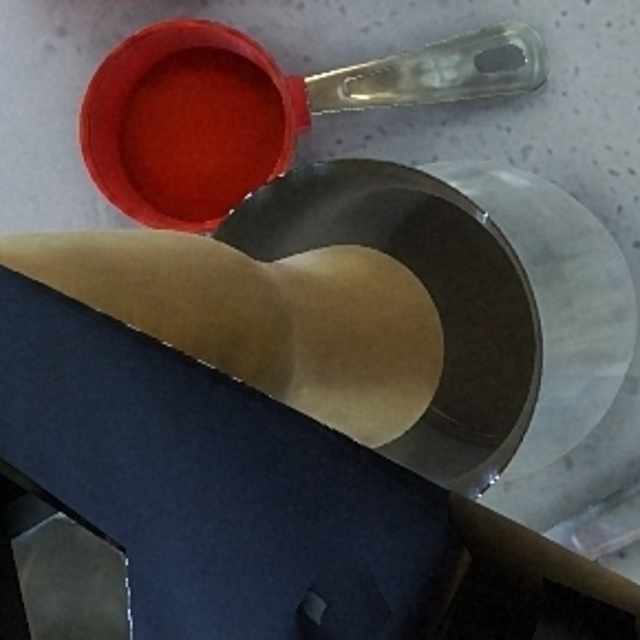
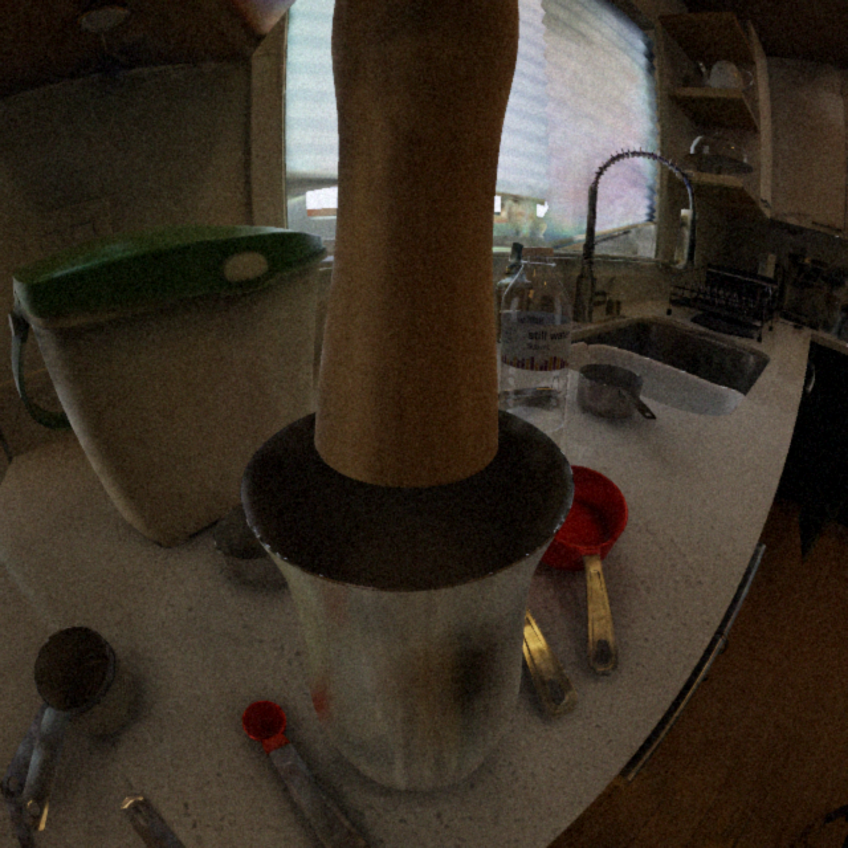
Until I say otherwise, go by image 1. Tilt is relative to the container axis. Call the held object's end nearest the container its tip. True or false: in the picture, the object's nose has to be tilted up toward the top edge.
True
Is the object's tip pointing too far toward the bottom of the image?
Yes
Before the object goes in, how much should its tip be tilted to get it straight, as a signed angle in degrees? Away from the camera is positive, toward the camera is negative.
+2°
